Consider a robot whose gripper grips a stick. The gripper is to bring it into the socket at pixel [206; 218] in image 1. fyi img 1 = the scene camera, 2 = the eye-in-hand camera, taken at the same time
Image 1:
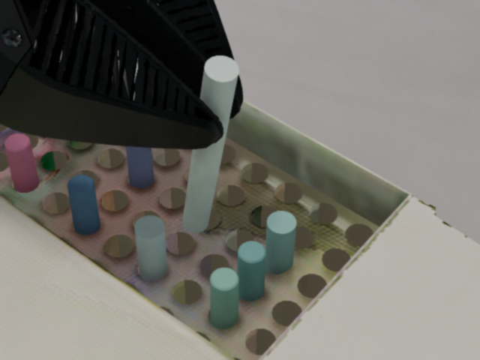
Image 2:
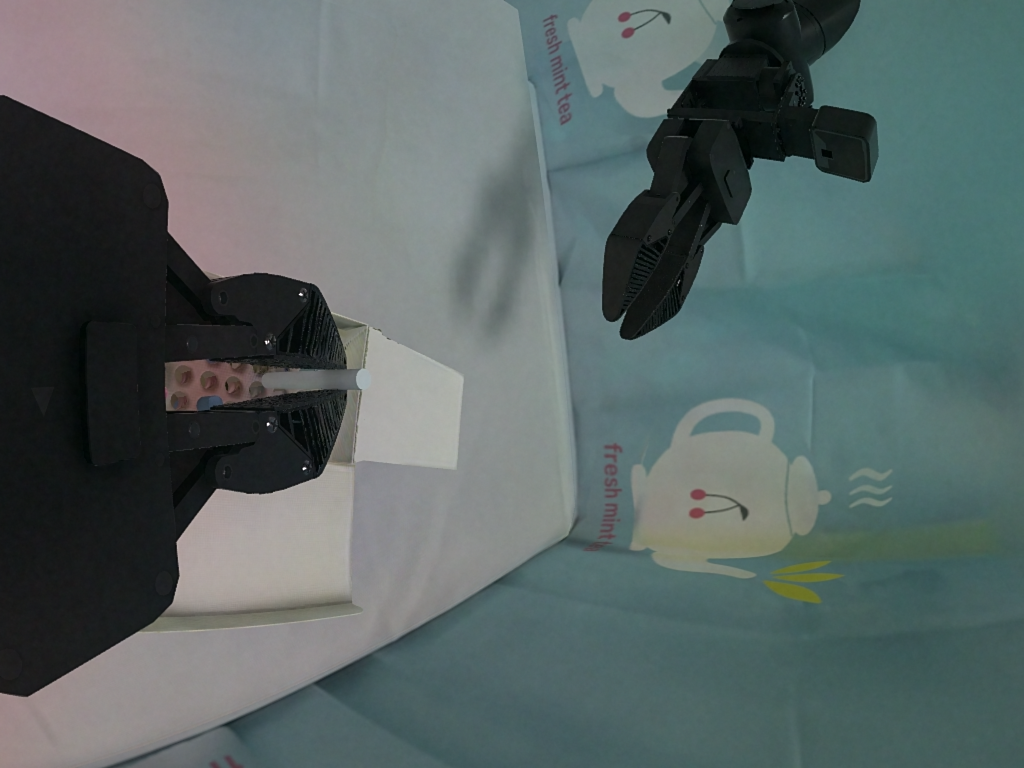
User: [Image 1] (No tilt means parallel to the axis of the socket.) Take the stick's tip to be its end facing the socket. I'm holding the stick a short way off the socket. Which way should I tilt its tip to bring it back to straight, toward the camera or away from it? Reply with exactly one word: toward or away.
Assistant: toward
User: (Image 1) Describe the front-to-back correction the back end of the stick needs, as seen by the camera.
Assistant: Leaning away from the camera
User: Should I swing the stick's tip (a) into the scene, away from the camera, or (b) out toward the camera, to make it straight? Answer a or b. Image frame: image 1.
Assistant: b
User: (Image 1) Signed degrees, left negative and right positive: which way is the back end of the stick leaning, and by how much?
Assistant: +6°
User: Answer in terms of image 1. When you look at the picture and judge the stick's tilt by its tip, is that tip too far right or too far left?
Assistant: The tip is too far left.
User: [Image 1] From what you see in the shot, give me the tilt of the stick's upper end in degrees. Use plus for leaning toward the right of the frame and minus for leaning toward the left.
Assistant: 6°
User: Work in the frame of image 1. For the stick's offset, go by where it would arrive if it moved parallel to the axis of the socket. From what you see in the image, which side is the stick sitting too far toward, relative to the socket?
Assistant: The left
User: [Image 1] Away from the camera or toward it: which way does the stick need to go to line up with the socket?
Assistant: away
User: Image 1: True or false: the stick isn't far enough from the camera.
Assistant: True
